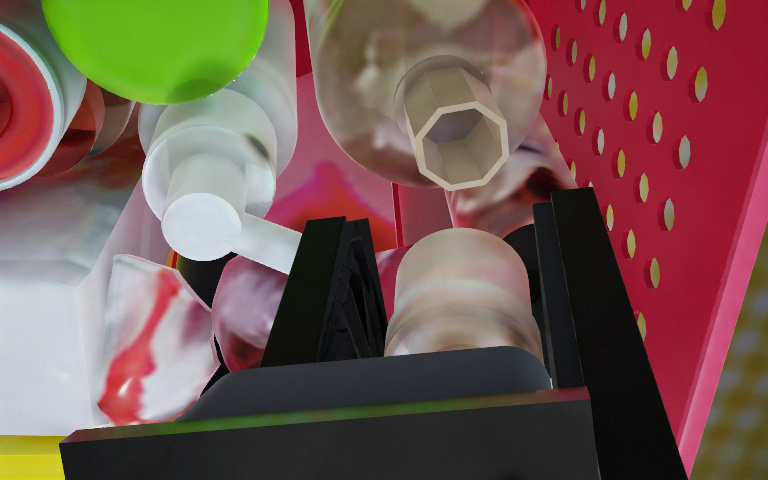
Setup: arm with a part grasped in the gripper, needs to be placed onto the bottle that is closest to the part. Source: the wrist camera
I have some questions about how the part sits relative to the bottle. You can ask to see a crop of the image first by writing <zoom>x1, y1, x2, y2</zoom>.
<zoom>290, 20, 640, 370</zoom>
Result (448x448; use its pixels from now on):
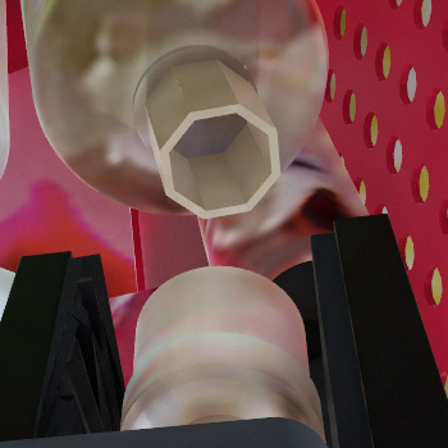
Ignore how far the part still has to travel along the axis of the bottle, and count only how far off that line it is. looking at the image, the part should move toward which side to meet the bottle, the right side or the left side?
the right side
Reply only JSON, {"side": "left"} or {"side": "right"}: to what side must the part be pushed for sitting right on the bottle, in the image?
{"side": "right"}
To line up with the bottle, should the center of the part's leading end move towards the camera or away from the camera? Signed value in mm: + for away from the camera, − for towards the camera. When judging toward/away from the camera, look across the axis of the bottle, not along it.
-10.1
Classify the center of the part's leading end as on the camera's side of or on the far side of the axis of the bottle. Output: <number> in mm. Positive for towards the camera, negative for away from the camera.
-10.1
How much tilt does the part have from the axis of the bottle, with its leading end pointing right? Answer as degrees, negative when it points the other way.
10
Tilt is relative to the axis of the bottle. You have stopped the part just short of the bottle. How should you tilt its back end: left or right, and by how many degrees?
Right, 10°
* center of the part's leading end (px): [220, 340]
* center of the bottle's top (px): [221, 163]
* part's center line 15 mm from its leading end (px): [217, 403]
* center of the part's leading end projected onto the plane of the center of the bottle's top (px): [187, 235]
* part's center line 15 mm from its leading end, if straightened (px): [239, 402]
